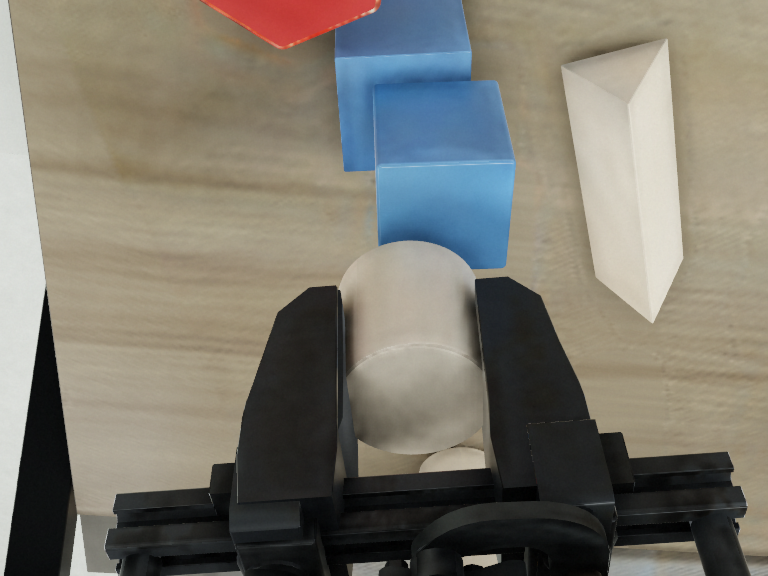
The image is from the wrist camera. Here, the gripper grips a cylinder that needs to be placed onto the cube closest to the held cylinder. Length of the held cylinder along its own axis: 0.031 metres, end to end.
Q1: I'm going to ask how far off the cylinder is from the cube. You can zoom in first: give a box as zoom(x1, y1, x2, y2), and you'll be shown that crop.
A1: zoom(160, 80, 610, 530)
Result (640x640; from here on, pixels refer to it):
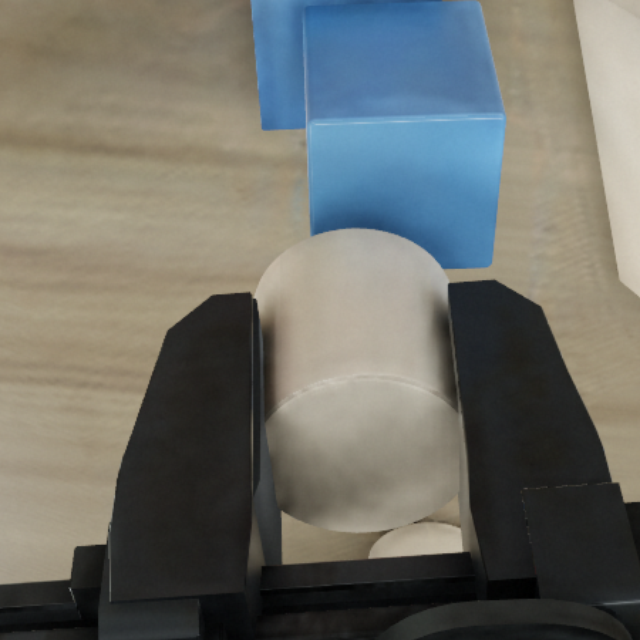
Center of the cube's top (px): [404, 199]
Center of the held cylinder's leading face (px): [353, 306]
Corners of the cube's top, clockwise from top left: [305, 120], [509, 113], [493, 270], [310, 276]
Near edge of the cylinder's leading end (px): [343, 226]
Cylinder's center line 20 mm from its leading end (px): [359, 401]
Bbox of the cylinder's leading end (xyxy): [253, 225, 453, 379]
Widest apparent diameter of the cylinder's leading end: 200 px
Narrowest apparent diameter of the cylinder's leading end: 153 px
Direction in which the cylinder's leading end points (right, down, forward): [-0.02, -0.63, 0.78]
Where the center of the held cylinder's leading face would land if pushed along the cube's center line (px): [350, 273]
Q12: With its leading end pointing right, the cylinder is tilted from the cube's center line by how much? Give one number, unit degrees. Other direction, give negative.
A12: 0.0
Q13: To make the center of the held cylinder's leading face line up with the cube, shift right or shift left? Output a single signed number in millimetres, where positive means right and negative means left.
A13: 9
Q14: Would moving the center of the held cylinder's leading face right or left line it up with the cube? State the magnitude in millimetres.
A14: 9 mm right
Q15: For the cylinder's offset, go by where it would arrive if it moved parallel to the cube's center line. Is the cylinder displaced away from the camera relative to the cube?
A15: Yes
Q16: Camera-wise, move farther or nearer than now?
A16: Nearer
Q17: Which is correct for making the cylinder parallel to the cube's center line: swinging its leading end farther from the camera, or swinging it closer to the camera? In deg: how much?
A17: 4.7 degrees closer
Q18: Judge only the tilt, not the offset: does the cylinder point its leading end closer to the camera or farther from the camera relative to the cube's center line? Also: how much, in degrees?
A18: 4.7 degrees farther
